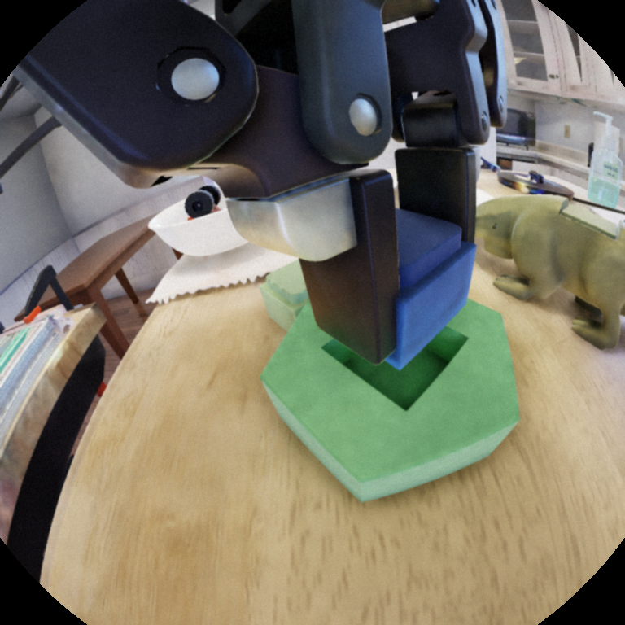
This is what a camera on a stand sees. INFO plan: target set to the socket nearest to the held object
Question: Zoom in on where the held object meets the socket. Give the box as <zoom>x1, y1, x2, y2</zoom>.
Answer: <zoom>260, 170, 560, 470</zoom>
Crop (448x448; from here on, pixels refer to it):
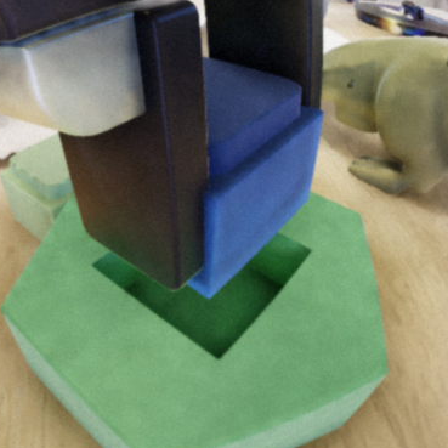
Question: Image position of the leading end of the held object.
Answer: (198, 205)
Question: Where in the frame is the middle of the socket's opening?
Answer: (205, 258)
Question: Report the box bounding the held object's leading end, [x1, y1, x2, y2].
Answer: [82, 144, 308, 300]
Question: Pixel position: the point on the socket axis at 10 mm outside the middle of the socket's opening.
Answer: (207, 220)
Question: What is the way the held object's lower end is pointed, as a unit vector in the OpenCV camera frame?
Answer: [0.18, 0.76, 0.62]
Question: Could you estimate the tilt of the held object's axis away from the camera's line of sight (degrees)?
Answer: 51
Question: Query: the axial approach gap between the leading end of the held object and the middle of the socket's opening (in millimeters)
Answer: 11
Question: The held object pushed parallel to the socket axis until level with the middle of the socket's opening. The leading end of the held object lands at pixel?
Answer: (196, 245)
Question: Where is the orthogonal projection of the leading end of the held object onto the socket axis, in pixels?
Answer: (207, 217)
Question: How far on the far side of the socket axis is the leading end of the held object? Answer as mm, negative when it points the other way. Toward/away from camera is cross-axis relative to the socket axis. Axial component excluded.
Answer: 4
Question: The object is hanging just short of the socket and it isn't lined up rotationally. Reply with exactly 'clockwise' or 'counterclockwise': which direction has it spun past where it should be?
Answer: clockwise
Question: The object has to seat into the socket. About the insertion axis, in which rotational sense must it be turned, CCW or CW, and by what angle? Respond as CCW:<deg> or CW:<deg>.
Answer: CCW:2
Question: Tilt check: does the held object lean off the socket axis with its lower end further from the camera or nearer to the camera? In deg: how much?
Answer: 2° further
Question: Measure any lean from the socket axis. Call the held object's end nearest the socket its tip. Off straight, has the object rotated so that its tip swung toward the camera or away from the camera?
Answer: Away from the camera
